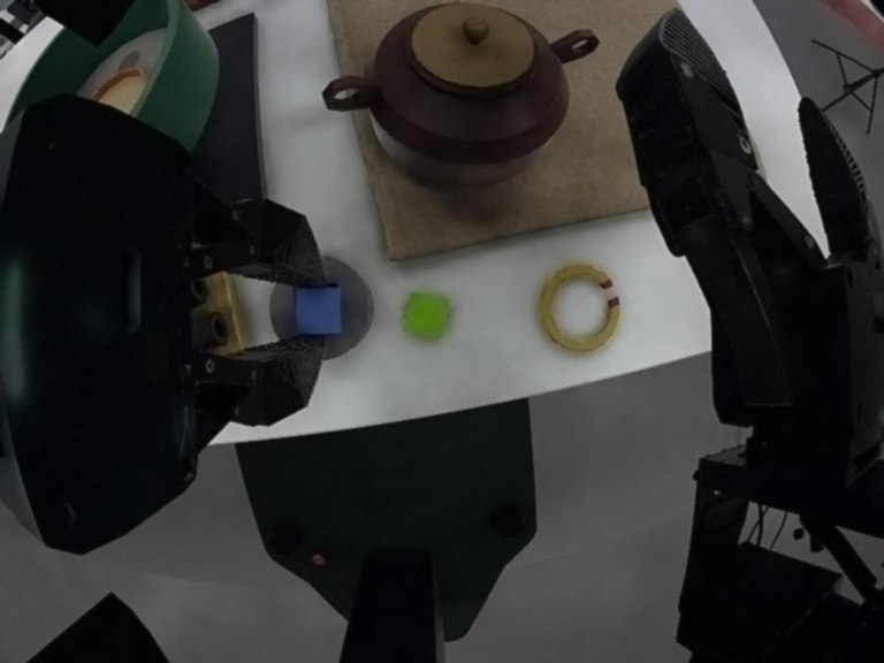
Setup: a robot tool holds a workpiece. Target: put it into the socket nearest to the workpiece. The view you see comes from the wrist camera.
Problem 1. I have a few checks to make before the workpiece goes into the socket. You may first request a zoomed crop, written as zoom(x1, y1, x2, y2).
zoom(270, 260, 390, 380)
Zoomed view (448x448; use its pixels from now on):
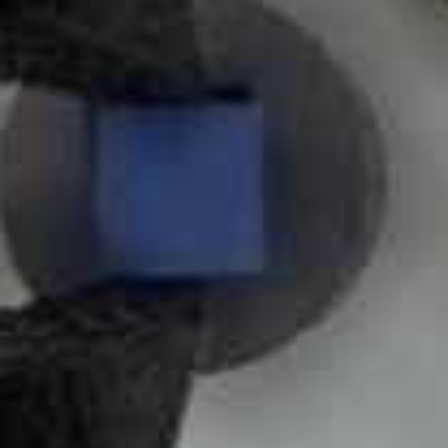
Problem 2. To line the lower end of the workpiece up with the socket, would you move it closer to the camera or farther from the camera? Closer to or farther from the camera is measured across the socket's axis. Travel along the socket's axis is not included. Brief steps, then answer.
Leading end at x=184, y=190, socket at x=174, y=180
Gap along the axis ≈ 6.8 mm
Pushed straight in, it lands at x=196, y=190
Its miss has a component of 22.1 px closer to the camera
Scale that way ≈ 6.16 px/mm
Offset = 22.1 / 6.16 = 3.6 mm
Answer: Farther
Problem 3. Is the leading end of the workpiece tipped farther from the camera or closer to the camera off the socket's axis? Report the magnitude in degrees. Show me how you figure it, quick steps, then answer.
Leading end at x=184, y=190
10 mm back along its center line: x=180, y=190
If it were straight, that would be at x=166, y=190
The difference has a component of 13.2 px closer to the camera
At about 6.64 px/mm, that's 13.2 / 6.64 = 2.0 mm
Its back end leans asin(2.0 / 10) = 12° that way, so its leading end points farther from the camera
Answer: 12° farther
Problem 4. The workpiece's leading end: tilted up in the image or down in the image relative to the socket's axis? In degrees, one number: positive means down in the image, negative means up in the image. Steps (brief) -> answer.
Leading end at x=184, y=190
10 mm back along its center line: x=180, y=190
If it were straight, that would be at x=166, y=190
The difference has a component of 0.0 px down in the image
At about 7.03 px/mm, that's 0.0 / 7.03 = 0.0 mm
Its back end leans asin(0.0 / 10) = 0° that way
Answer: 0
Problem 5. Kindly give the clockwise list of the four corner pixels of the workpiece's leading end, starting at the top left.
x=105, y=112, x=262, y=108, x=266, y=268, x=108, y=273
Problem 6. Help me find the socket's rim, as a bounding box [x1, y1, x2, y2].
[85, 82, 268, 277]
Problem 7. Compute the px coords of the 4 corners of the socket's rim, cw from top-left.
x=85, y=105, x=248, y=82, x=268, y=256, x=103, y=277
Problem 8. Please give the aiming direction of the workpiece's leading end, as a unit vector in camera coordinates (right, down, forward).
[-0.25, -0.05, 0.97]
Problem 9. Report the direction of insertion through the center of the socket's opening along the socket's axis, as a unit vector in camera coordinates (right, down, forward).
[-0.05, -0.05, 1.00]
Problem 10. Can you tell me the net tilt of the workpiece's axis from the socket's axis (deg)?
12
